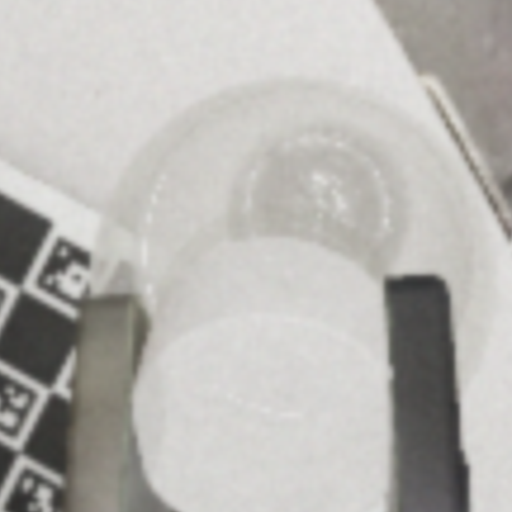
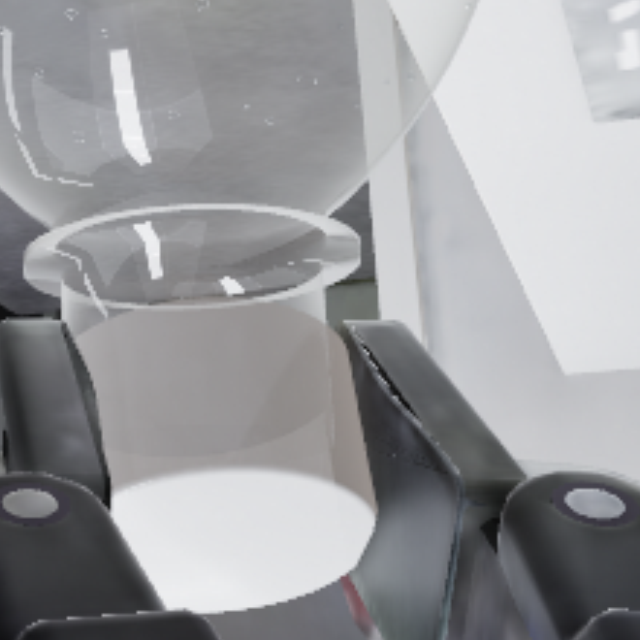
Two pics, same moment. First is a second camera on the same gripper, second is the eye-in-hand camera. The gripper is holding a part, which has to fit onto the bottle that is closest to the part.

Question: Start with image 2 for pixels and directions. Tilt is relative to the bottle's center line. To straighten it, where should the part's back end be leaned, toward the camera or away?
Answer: It should be leaned away from the camera.
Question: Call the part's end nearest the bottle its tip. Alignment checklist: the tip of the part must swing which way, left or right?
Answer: right
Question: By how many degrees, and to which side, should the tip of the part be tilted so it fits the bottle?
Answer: 3.8° to the right
